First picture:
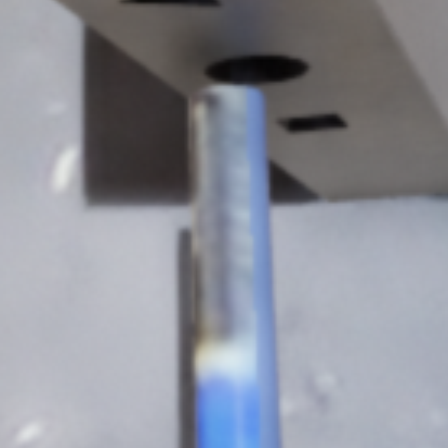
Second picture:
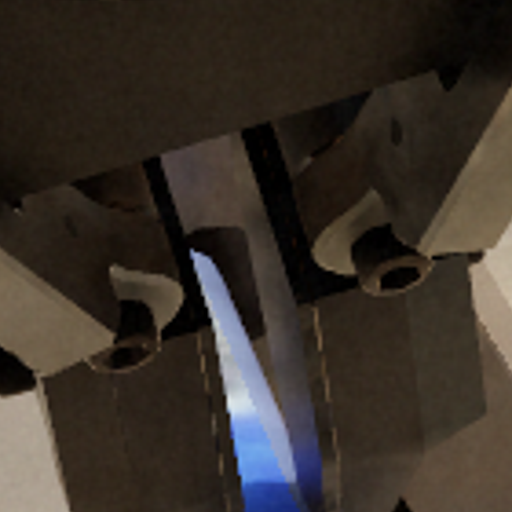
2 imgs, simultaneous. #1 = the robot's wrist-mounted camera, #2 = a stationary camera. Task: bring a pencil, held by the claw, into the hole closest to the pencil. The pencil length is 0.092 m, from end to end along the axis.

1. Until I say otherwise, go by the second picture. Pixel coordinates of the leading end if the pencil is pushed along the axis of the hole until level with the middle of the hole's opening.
(162, 271)
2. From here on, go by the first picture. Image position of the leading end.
(226, 97)
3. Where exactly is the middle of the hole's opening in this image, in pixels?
(256, 70)
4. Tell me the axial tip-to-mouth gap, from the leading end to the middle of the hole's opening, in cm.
0.38
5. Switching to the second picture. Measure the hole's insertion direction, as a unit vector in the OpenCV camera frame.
[-0.22, -0.53, 0.82]
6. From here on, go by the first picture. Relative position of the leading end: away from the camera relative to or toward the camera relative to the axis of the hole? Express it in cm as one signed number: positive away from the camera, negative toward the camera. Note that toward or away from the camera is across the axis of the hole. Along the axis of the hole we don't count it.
-0.32
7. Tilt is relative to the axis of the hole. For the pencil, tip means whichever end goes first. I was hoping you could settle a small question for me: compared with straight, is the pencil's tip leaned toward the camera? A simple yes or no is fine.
No
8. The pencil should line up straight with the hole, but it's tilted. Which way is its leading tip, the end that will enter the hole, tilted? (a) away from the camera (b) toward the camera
a
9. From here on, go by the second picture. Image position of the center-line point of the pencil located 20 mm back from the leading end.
(218, 407)
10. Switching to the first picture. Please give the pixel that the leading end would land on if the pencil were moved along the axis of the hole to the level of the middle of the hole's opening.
(225, 63)
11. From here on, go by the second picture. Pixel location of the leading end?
(172, 295)
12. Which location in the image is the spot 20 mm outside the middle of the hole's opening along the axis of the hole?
(267, 420)
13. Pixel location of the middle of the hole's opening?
(213, 291)
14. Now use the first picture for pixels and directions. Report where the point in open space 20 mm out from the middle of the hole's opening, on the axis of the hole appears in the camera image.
(266, 252)
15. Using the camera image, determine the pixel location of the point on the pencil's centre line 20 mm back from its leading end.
(233, 286)
